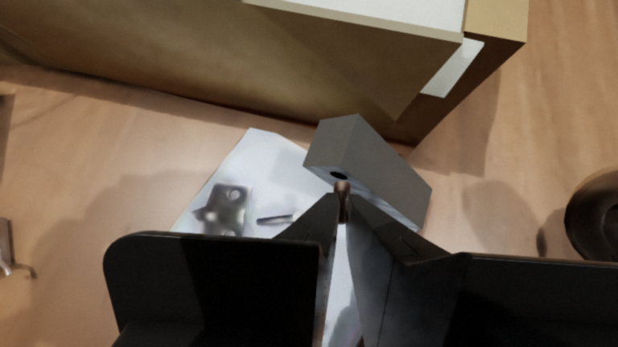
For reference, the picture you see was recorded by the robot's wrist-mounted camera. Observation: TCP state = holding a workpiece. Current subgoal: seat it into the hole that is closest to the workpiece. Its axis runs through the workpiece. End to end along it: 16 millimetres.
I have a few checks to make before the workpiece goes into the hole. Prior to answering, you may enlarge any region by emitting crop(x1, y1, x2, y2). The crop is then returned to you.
crop(280, 140, 380, 240)
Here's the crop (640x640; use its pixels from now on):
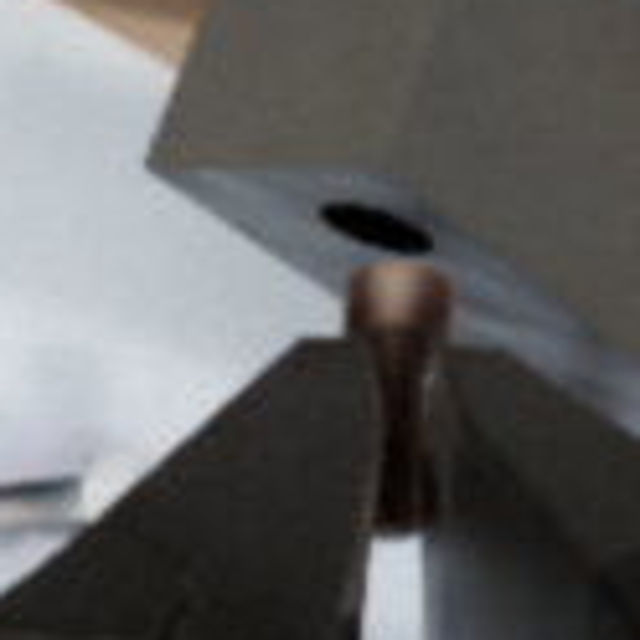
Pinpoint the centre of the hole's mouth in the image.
x=376, y=229
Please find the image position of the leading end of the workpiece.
x=399, y=278
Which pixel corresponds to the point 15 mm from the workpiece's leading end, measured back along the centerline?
x=387, y=512
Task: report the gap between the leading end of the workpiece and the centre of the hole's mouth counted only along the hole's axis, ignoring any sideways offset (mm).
3 mm
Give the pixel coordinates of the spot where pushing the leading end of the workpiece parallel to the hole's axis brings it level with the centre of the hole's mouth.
x=412, y=239
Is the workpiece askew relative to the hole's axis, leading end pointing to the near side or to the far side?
Far side
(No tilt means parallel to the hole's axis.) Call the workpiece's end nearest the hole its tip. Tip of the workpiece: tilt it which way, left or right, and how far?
15° to the right
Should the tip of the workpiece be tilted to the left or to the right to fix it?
The tip should be tilted to the right.
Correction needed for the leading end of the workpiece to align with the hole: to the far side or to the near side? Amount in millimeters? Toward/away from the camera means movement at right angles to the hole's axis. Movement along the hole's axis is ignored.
0 mm
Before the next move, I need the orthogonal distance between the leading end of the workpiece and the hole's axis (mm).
2 mm
